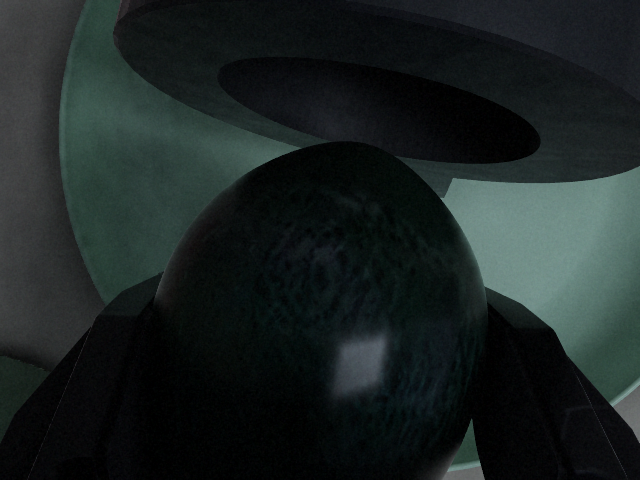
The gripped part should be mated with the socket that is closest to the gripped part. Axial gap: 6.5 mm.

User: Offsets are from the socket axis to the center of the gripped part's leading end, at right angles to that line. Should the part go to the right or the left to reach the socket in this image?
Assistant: The right
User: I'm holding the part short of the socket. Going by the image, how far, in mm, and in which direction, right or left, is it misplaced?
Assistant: 1 mm, left
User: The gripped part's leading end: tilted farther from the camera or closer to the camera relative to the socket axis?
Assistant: Closer
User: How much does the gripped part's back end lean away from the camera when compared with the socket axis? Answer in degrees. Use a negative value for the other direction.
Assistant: +11
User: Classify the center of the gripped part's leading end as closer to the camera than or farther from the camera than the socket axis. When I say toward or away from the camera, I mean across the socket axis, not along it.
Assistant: Closer
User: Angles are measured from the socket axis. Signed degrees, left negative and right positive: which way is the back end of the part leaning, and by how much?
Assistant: -2°
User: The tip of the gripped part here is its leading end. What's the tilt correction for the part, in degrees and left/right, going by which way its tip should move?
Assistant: 2° left
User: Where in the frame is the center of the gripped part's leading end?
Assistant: [366, 143]
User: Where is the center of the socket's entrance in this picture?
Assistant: [375, 120]
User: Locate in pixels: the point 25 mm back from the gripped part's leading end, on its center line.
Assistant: [330, 285]
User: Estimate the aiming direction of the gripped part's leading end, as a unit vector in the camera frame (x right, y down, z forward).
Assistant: [0.24, -0.96, -0.15]
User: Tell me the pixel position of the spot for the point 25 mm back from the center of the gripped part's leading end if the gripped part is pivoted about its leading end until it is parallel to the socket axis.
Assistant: [334, 290]
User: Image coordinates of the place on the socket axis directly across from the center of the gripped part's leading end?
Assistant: [367, 154]
